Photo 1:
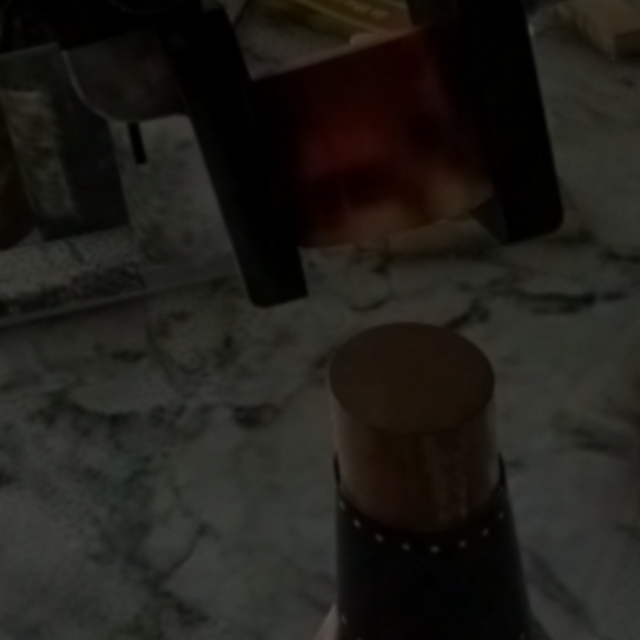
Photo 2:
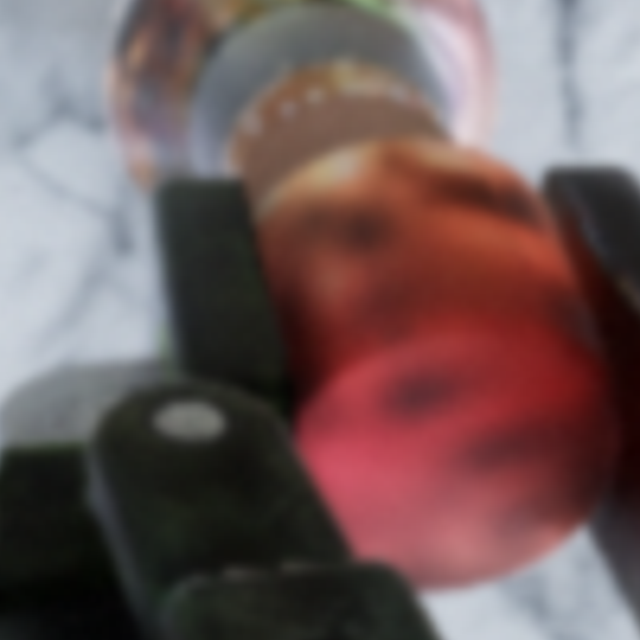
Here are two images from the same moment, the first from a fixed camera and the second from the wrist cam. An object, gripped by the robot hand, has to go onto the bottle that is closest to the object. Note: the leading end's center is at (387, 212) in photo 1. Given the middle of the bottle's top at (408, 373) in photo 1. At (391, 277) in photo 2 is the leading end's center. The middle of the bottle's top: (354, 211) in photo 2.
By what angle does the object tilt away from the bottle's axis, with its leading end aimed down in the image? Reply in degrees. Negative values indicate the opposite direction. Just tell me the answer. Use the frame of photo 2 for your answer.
-24
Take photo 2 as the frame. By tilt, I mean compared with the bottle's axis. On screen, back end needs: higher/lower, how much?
Higher, 24°
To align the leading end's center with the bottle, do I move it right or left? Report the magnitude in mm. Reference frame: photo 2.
1 mm left
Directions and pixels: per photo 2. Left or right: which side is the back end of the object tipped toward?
Right
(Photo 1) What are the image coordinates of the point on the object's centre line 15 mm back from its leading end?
(350, 95)
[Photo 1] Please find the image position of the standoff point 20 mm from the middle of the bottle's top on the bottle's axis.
(396, 251)
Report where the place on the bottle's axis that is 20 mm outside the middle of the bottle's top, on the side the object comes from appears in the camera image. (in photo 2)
(376, 260)
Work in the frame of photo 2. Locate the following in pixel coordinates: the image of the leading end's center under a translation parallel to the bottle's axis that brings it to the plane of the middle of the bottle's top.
(361, 211)
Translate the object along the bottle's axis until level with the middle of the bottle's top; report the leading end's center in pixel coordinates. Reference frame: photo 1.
(404, 374)
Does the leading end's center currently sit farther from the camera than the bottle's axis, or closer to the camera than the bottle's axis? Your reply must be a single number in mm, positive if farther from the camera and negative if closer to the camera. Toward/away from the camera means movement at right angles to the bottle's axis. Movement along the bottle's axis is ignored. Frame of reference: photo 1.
0
